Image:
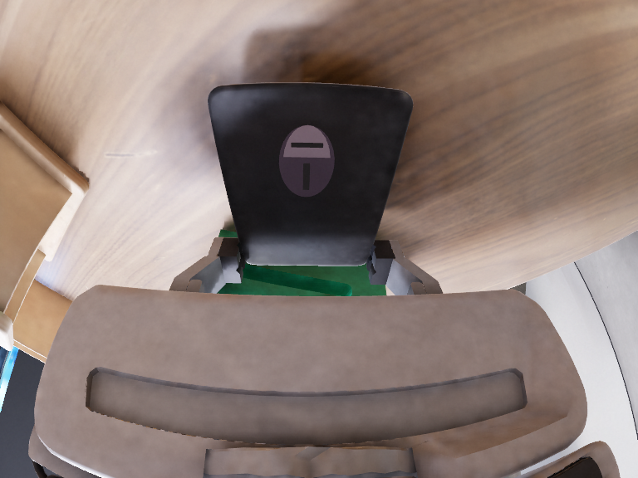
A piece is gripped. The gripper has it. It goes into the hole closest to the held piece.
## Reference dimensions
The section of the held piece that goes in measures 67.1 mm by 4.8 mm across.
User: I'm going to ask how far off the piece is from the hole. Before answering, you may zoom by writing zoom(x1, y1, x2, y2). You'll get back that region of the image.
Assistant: zoom(120, 70, 430, 380)
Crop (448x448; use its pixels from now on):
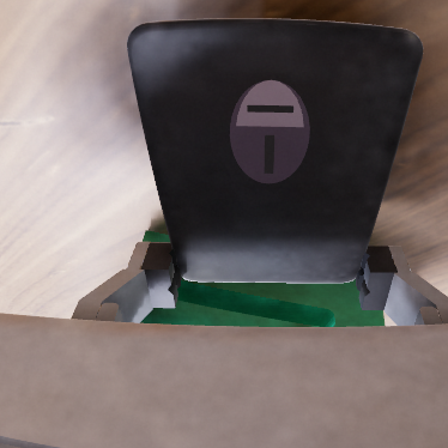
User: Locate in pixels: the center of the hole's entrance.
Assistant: (255, 305)
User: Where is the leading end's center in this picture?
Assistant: (269, 279)
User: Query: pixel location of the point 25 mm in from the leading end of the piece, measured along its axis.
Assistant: (269, 238)
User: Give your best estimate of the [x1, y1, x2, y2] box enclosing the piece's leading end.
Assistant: [186, 274, 351, 284]
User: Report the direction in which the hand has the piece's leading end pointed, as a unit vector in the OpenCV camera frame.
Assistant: [-0.05, 0.61, 0.79]
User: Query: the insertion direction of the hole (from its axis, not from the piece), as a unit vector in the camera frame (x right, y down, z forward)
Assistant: [-0.30, 0.62, 0.72]
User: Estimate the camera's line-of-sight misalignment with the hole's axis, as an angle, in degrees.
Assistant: 34
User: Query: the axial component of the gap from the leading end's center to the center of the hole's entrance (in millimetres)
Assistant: 21.6
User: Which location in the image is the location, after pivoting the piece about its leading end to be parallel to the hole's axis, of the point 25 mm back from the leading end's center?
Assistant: (289, 237)
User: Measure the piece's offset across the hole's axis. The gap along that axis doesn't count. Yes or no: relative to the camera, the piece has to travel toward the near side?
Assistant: No
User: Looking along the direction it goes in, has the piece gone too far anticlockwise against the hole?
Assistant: Yes
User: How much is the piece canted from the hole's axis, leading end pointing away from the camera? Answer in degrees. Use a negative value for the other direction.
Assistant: 8
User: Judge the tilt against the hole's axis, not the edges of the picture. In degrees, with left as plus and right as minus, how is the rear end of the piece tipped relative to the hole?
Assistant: +13°
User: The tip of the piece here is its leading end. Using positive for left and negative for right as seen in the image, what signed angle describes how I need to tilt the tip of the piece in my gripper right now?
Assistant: 13°
